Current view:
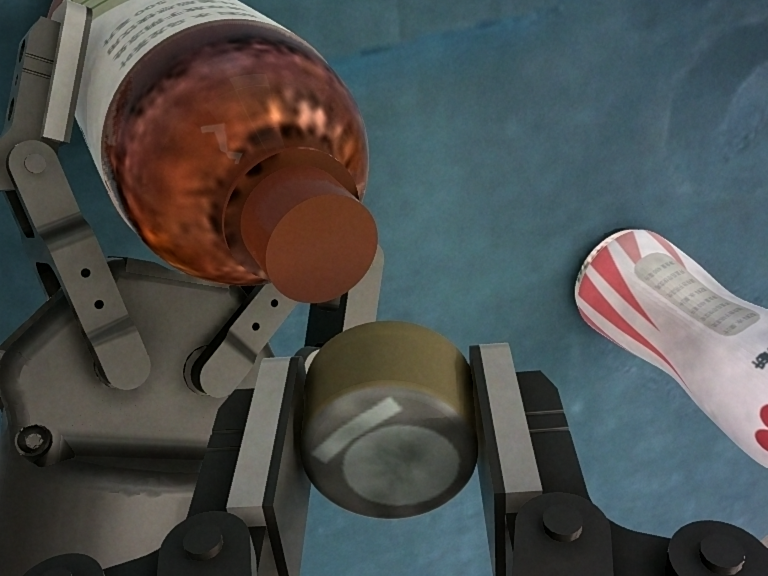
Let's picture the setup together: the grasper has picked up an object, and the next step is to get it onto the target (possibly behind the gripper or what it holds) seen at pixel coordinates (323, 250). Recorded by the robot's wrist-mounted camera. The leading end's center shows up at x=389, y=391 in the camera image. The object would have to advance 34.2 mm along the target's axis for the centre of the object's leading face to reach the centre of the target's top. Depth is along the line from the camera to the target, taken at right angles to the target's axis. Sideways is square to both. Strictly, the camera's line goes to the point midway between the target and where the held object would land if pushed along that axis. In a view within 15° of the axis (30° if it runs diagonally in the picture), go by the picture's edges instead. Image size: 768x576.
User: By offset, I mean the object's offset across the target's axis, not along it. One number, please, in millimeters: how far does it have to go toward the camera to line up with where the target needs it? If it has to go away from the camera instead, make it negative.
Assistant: +9.3 mm

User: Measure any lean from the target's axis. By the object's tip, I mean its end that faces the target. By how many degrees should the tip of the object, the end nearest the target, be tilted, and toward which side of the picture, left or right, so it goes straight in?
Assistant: 22° to the left

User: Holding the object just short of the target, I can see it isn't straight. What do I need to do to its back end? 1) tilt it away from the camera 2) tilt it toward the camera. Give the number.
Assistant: 1

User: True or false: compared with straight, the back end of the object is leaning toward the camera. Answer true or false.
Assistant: true
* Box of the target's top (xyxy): [265, 194, 377, 303]
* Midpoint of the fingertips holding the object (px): x=389, y=412
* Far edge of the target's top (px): x=353, y=287
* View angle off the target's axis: 35 degrees
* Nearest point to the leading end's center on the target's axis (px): x=397, y=335
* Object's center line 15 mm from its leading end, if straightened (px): x=429, y=442
